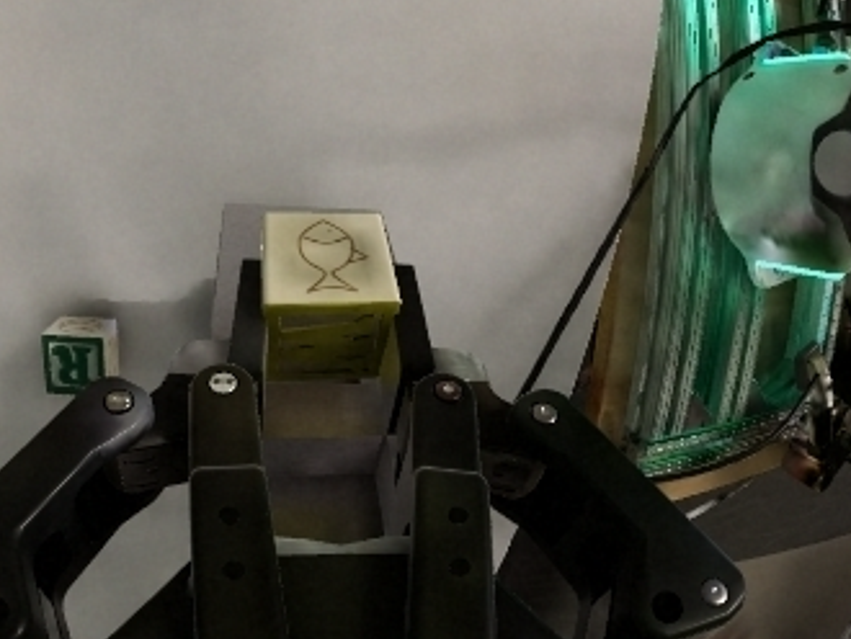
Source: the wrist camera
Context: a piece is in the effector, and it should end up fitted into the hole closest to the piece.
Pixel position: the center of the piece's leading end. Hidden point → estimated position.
(317, 334)
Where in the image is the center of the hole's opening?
(315, 342)
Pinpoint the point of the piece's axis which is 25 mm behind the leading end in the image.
(327, 268)
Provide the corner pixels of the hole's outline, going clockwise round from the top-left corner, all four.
(259, 303), (362, 306), (377, 385), (259, 383)
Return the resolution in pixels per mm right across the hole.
3.5
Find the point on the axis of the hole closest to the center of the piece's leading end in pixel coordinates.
(319, 312)
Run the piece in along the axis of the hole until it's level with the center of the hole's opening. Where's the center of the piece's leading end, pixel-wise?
(313, 364)
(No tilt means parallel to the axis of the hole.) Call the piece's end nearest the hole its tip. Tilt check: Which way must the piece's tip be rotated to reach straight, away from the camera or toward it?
The tip must be rotated 8° toward the camera.
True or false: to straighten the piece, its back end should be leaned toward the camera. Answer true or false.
false
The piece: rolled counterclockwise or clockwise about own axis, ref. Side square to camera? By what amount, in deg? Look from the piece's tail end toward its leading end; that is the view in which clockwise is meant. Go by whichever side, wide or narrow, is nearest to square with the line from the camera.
counterclockwise, 10°
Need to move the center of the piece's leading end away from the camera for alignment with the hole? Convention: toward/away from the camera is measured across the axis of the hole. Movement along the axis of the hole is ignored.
yes
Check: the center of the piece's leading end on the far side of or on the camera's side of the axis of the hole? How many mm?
camera's side, 8.8 mm
